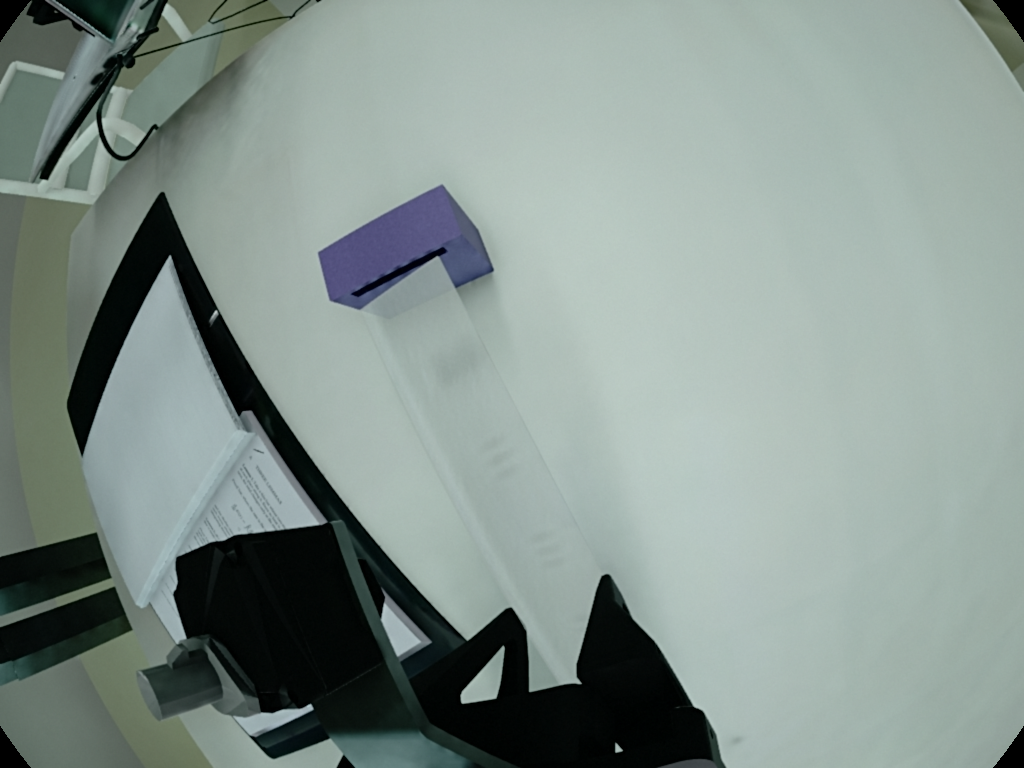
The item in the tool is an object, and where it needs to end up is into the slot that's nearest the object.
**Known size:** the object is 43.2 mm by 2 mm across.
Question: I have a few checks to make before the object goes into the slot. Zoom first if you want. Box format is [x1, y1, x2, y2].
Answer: [190, 200, 650, 660]
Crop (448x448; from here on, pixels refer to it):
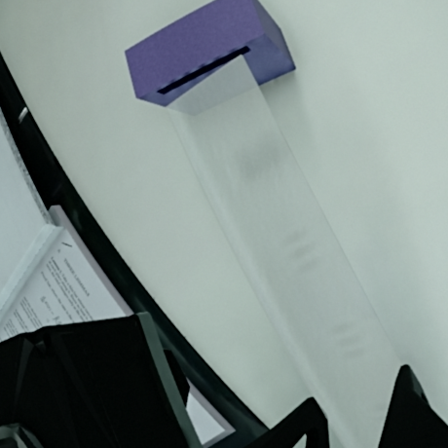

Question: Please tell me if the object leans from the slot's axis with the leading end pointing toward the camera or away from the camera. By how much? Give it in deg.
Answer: Away, 1.3°

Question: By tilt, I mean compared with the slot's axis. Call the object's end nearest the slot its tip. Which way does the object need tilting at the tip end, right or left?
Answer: Right

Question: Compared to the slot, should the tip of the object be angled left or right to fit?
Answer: Right.

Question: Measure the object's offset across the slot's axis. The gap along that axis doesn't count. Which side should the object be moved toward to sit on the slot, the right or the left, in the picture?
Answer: right

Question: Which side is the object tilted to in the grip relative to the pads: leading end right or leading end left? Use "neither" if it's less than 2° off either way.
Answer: neither

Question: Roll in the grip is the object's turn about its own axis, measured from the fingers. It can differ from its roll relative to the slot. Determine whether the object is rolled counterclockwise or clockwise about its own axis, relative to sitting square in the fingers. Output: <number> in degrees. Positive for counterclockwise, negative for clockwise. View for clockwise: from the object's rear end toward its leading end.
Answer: 0.4

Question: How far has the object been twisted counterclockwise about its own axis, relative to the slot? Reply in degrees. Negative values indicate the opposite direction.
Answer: 4.5

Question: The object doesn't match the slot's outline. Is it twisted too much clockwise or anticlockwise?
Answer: anticlockwise

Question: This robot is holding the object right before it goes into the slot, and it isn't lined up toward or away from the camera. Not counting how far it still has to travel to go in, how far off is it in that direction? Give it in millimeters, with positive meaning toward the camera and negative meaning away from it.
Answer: +5.9 mm

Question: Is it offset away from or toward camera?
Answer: Toward

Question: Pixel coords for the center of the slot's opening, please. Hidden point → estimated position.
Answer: (202, 70)

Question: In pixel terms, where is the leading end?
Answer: (202, 82)

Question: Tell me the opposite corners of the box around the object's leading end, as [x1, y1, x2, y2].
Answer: [164, 54, 242, 108]

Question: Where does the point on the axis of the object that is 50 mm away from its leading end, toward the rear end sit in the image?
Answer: (251, 183)

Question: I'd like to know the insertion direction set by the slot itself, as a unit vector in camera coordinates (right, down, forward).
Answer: [-0.35, -0.93, 0.07]

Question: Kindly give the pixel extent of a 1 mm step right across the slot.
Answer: 2.2

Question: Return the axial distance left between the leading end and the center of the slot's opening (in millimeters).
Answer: 7.7 mm

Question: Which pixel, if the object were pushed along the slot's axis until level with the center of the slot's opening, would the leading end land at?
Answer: (197, 67)
